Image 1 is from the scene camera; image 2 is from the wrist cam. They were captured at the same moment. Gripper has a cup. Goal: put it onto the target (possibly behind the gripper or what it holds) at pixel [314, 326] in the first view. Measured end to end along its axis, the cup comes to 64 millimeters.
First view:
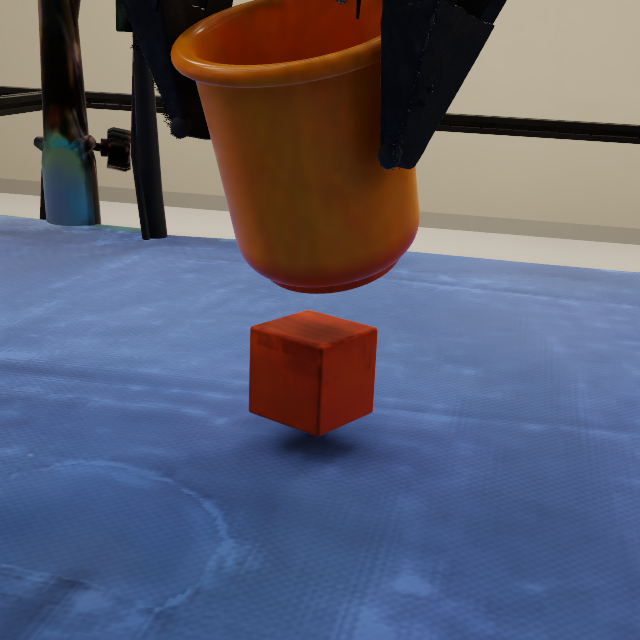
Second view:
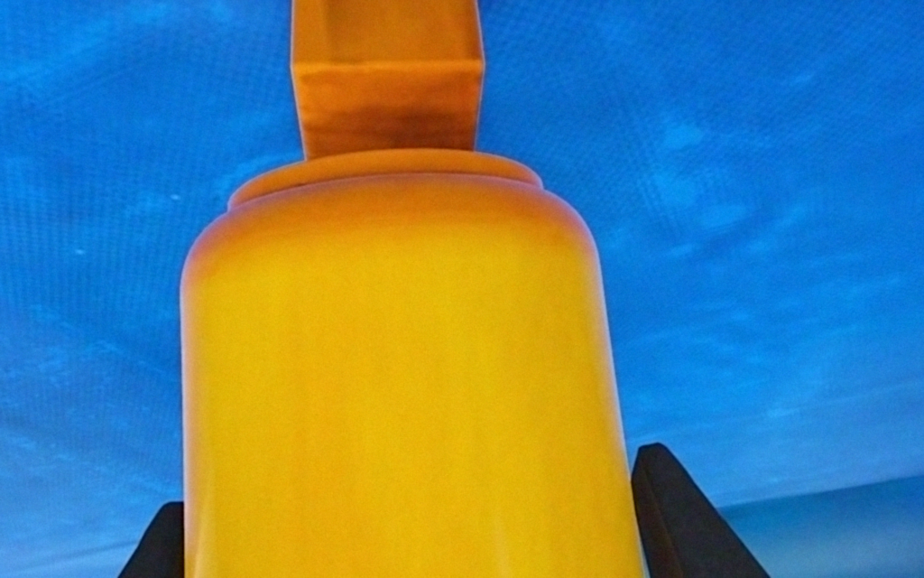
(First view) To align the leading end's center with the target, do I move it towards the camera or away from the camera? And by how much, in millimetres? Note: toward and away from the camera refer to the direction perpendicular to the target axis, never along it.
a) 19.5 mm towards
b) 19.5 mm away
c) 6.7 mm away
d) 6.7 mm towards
d
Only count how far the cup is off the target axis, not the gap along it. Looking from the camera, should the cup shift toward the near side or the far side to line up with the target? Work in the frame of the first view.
Near side
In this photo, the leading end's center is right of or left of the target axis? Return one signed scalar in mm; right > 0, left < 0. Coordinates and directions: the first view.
4.1
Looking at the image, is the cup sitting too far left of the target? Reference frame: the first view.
No
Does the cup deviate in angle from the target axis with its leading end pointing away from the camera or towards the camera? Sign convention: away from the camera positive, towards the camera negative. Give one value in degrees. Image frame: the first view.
17
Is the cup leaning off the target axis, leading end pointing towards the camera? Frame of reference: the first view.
No
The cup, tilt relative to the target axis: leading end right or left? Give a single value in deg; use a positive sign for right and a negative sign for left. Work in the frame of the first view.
11
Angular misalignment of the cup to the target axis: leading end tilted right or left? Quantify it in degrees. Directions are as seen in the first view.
11 deg right
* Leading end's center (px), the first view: (332, 256)
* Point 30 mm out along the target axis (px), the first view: (319, 216)
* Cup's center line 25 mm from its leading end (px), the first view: (318, 173)
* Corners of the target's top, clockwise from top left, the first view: (247, 325), (307, 308), (380, 327), (322, 347)
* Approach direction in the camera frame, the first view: [-0.04, 0.96, 0.28]
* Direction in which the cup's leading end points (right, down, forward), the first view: [0.15, 0.82, 0.55]
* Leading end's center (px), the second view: (388, 200)
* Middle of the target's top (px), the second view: (390, 129)
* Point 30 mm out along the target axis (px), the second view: (400, 315)
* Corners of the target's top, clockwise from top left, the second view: (287, 66), (487, 63), (473, 180), (307, 185)
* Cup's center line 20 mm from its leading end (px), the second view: (401, 361)
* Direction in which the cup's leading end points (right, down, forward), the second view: [-0.09, -0.98, 0.16]
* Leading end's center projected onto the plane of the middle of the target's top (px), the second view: (382, 90)
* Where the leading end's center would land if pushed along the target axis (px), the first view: (329, 320)
